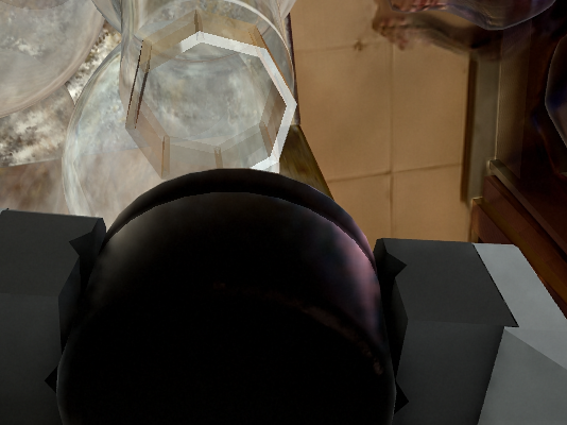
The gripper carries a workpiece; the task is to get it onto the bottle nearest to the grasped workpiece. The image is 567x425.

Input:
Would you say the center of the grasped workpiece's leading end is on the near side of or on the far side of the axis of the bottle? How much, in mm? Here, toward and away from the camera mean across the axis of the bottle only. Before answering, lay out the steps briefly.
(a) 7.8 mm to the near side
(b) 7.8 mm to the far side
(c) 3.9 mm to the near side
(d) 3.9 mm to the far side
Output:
Leading end at (237, 283), bottle at (211, 116)
Gap along the axis ≈ 30.0 mm
Pushed straight on, it lands at (220, 164)
Its miss has a component of 49.6 px to the far side
Scale that way ≈ 6.34 px/mm
Offset = 49.6 / 6.34 = 7.8 mm
Final answer: b

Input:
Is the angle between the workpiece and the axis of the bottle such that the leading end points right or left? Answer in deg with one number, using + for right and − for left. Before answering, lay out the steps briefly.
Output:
Leading end at (237, 283)
10 mm back along its center line: (231, 354)
If it were straight, that would be at (246, 345)
The difference has a component of 16.4 px left
At about 10.58 px/mm, that's 16.4 / 10.58 = 1.6 mm
Its back end leans asin(1.6 / 10) = 9° that way, so its leading end points right
Final answer: 9

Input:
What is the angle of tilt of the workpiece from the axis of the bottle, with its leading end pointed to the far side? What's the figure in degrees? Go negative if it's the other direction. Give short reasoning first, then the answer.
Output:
Leading end at (237, 283)
10 mm back along its center line: (231, 354)
If it were straight, that would be at (246, 345)
The difference has a component of 7.6 px to the far side
At about 8.2 px/mm, that's 7.6 / 8.2 = 0.9 mm
Its back end leans asin(0.9 / 10) = 5° that way, so its leading end points to the near side
Final answer: -5
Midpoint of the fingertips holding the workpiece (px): (238, 274)
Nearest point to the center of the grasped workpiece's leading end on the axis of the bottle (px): (226, 221)
